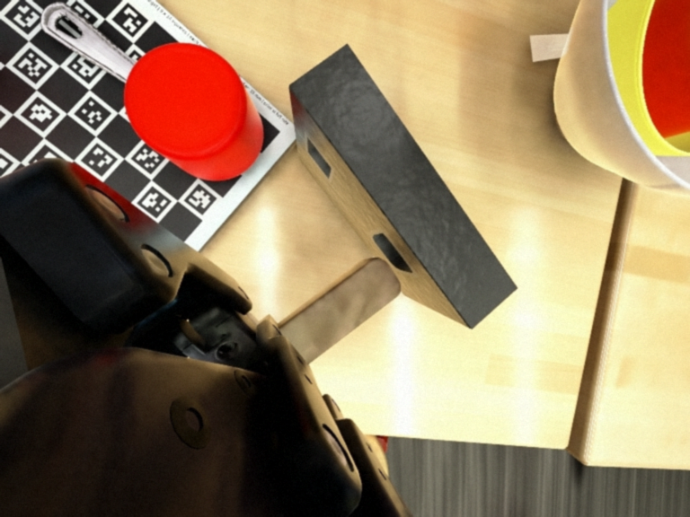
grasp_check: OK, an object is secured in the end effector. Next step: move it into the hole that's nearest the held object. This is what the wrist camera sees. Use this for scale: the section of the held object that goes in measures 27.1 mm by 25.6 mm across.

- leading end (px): (383, 271)
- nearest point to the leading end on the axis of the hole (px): (378, 262)
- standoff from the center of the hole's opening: 8.8 mm
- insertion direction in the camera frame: [0.77, -0.63, 0.08]
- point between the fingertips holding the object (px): (273, 353)

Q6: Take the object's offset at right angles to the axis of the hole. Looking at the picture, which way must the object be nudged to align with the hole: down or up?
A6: Up

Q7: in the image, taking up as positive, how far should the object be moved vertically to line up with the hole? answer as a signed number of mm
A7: +5.6 mm
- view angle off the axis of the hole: 76°
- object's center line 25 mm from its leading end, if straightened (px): (350, 298)

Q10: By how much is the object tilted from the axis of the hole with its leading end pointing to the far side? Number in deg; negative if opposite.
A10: 14

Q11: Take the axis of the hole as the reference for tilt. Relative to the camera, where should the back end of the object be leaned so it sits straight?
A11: Away from the camera

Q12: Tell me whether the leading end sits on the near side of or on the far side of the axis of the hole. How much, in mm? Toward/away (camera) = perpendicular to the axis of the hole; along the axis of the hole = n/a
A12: Unclear from this view: probably between 2.0 mm to the near side and 9.0 mm to the far side. A closer look or another angle would help.
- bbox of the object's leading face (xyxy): [368, 258, 402, 283]

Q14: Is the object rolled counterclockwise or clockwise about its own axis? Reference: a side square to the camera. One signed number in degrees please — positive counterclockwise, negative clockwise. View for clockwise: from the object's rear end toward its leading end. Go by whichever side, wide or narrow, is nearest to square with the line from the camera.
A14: -18
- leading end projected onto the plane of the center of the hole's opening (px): (394, 261)
